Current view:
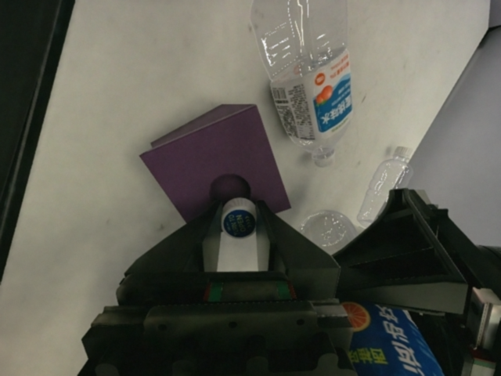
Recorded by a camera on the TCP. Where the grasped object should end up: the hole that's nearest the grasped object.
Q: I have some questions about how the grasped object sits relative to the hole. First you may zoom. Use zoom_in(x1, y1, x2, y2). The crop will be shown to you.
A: zoom_in(180, 160, 310, 290)
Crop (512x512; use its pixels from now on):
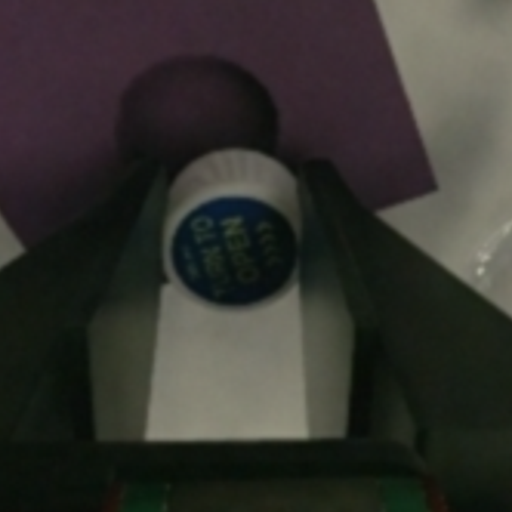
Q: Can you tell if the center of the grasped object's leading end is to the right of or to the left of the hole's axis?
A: Right
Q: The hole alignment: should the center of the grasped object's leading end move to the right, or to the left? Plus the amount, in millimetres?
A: Left, 9 mm
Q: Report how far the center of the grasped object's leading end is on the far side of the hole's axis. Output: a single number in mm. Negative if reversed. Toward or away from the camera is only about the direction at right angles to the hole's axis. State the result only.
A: 17
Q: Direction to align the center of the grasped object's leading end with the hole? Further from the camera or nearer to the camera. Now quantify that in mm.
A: Nearer, 17 mm
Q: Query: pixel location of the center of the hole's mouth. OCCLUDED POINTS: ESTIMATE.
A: (197, 131)
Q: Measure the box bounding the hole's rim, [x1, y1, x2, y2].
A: [114, 55, 278, 199]
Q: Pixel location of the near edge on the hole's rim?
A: (200, 54)
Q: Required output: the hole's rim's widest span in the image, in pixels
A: 165 px
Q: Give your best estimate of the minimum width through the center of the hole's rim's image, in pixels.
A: 144 px
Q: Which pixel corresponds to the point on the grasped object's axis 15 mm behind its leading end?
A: (234, 250)
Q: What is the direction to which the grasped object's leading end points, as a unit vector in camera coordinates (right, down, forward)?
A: [-0.05, -0.35, 0.93]
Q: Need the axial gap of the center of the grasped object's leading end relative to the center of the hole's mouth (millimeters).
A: 4 mm
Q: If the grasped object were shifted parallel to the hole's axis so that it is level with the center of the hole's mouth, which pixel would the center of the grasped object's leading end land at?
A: (235, 202)
